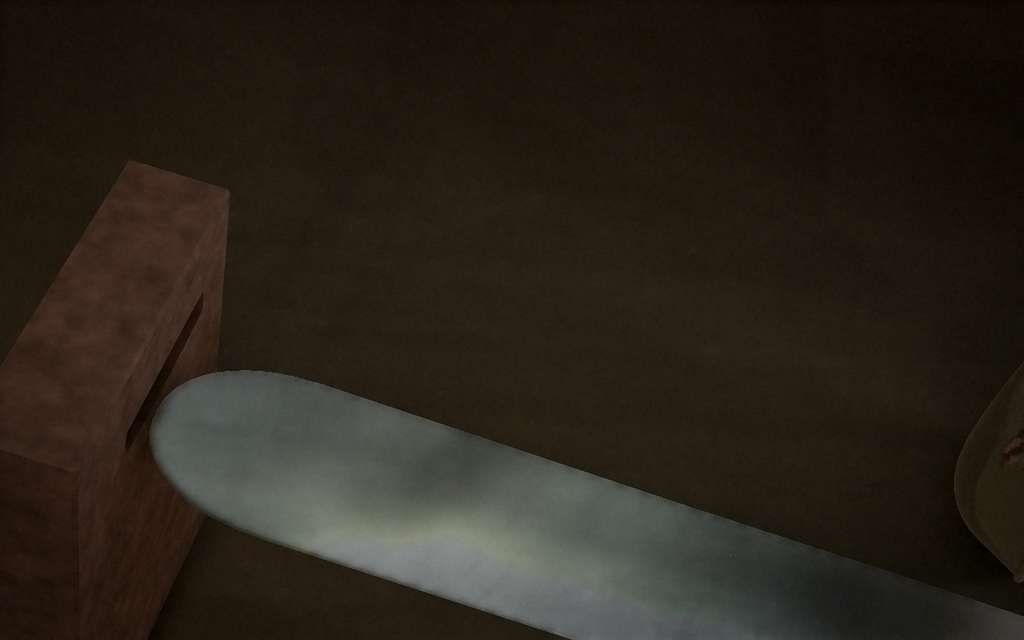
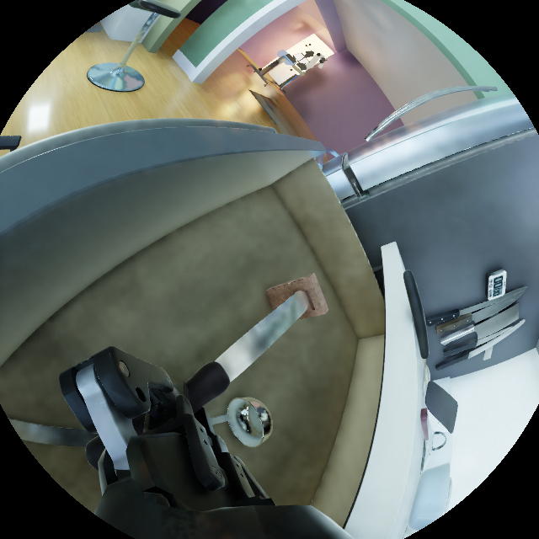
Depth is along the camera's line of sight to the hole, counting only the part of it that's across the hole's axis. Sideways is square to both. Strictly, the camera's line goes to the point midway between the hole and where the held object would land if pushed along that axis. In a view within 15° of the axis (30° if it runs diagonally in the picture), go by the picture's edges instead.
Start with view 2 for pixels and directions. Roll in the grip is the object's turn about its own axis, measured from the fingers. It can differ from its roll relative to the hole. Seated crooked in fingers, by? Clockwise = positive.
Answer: +2.5°
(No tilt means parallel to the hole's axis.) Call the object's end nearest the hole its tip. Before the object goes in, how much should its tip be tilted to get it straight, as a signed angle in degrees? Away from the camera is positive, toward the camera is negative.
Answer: +5.9°
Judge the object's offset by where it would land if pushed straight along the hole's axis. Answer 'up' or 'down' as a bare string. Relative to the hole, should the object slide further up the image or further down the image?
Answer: down
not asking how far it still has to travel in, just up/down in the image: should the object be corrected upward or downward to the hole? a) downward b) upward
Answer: a
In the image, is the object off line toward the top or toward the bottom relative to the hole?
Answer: Toward the top
